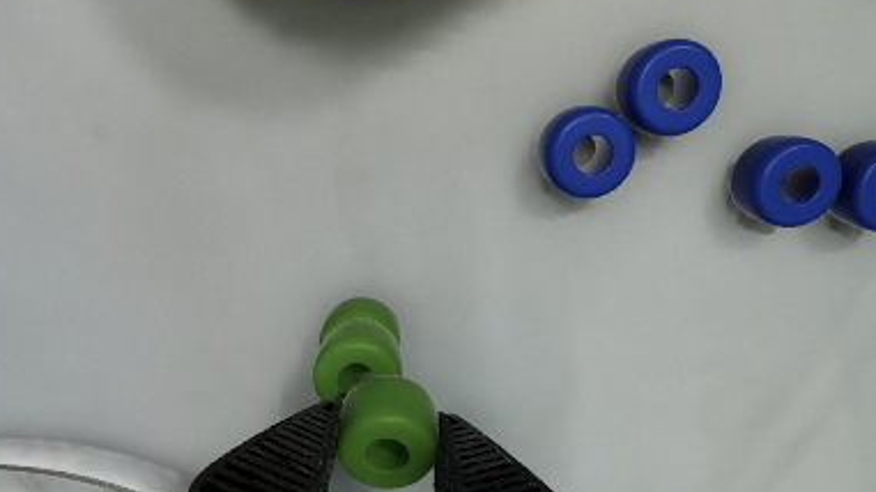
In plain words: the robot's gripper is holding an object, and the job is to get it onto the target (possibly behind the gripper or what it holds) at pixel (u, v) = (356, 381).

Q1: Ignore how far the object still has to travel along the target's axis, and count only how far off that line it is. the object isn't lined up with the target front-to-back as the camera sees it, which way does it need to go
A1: forward, toward the camera
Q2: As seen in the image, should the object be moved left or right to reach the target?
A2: Left
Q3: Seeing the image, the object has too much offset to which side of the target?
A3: The right
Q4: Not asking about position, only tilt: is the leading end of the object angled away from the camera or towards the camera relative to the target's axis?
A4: Towards
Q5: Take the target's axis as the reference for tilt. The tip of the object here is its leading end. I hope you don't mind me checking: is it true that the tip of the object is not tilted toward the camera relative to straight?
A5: No
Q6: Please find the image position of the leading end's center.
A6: (389, 409)
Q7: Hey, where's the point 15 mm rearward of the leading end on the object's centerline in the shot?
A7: (387, 445)
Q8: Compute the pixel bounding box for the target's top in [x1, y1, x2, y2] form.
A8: [314, 342, 398, 419]
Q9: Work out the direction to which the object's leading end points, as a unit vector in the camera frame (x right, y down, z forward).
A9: [0.01, -0.52, 0.85]
